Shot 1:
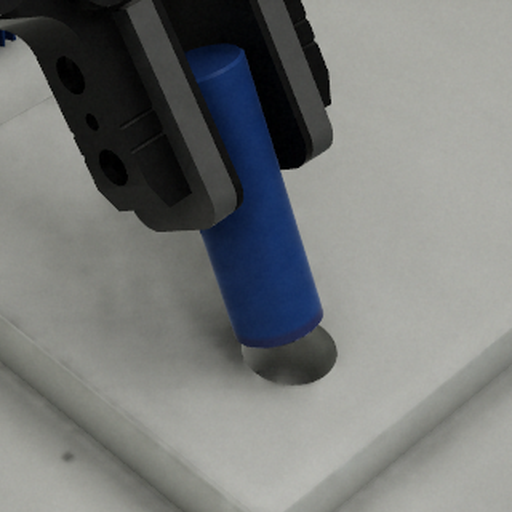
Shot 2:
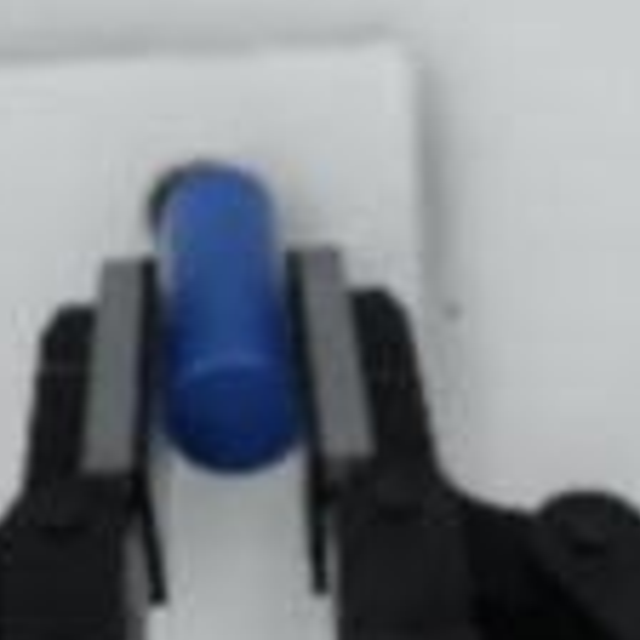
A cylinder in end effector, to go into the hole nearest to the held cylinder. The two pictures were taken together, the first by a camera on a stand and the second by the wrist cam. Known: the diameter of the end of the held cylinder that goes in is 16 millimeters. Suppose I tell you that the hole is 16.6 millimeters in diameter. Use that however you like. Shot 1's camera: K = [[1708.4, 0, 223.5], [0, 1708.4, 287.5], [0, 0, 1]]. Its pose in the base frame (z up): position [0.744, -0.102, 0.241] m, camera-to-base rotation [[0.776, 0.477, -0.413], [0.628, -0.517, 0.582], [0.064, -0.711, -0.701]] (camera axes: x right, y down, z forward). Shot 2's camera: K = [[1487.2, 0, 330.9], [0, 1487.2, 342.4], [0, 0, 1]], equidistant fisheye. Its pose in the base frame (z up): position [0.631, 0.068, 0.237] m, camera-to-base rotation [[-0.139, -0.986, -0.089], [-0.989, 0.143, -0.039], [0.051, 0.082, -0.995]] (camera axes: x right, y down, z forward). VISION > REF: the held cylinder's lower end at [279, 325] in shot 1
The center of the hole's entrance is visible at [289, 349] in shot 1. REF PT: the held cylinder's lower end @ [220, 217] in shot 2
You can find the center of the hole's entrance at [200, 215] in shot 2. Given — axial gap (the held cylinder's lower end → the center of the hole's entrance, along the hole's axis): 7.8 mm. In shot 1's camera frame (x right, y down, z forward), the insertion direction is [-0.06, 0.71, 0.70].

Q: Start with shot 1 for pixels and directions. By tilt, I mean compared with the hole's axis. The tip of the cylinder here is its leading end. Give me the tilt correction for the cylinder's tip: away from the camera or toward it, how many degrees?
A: Away from the camera, 16°
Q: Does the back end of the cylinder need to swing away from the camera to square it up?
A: No
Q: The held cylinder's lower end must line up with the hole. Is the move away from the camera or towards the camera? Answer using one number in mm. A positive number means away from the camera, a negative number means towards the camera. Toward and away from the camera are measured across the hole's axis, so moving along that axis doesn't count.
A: 2.1
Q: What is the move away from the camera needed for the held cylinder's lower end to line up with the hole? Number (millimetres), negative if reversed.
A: 2.1
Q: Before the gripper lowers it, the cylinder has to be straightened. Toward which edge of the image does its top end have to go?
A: Right
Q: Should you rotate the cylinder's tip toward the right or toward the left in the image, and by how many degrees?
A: Toward the left, 22°
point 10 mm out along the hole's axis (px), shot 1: [294, 309]
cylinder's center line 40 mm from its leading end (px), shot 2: [230, 371]
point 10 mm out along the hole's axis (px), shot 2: [198, 215]
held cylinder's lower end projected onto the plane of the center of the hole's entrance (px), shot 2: [221, 217]
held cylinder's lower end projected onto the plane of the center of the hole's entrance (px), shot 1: [276, 356]
